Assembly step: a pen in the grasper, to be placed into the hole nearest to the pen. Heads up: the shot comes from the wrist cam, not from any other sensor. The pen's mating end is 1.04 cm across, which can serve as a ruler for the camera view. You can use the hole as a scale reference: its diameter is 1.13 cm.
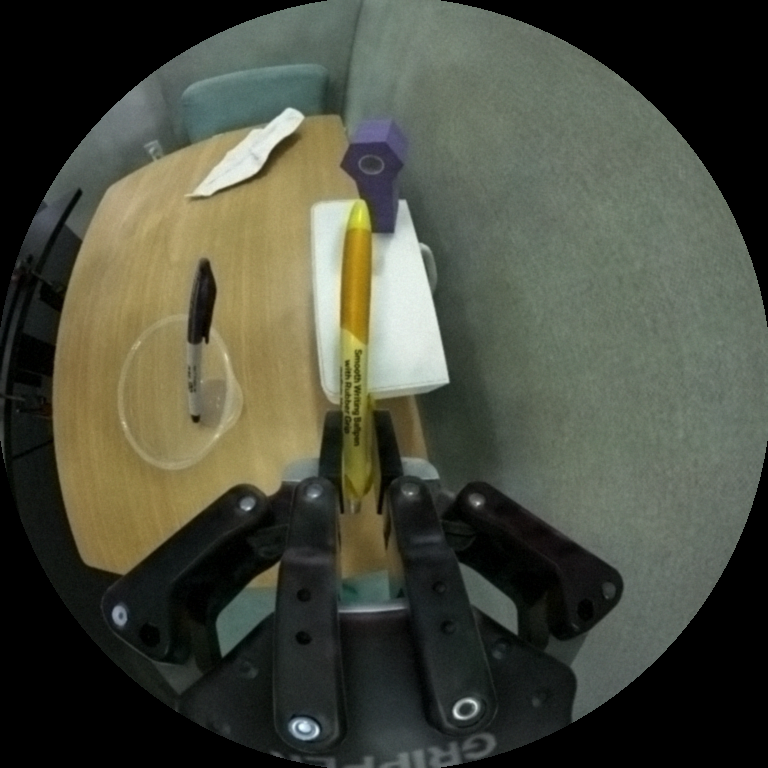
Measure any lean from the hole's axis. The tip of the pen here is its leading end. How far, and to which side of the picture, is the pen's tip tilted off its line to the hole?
10° to the left
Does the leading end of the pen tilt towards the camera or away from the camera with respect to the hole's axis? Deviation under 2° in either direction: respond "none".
Towards
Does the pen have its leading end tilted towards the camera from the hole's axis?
Yes
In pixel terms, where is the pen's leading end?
[360, 201]
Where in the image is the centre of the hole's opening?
[371, 164]
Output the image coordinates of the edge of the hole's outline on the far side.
[368, 172]
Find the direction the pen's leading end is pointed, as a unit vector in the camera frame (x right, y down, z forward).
[0.02, -0.99, -0.14]
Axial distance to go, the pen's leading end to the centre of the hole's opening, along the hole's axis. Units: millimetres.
31.6 mm
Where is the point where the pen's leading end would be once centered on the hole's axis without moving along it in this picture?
[360, 202]
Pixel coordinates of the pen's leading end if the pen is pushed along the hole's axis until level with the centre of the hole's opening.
[371, 164]
